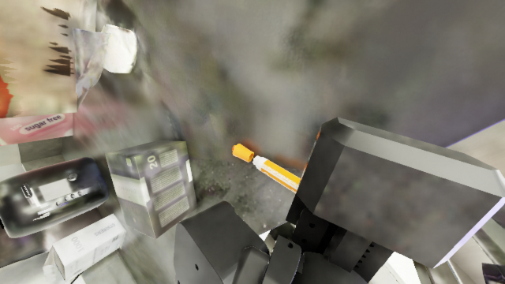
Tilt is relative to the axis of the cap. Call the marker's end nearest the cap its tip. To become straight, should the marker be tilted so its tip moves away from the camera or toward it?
It should be tilted so its tip moves toward the camera.
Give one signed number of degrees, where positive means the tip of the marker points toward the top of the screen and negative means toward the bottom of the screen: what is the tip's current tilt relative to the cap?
2
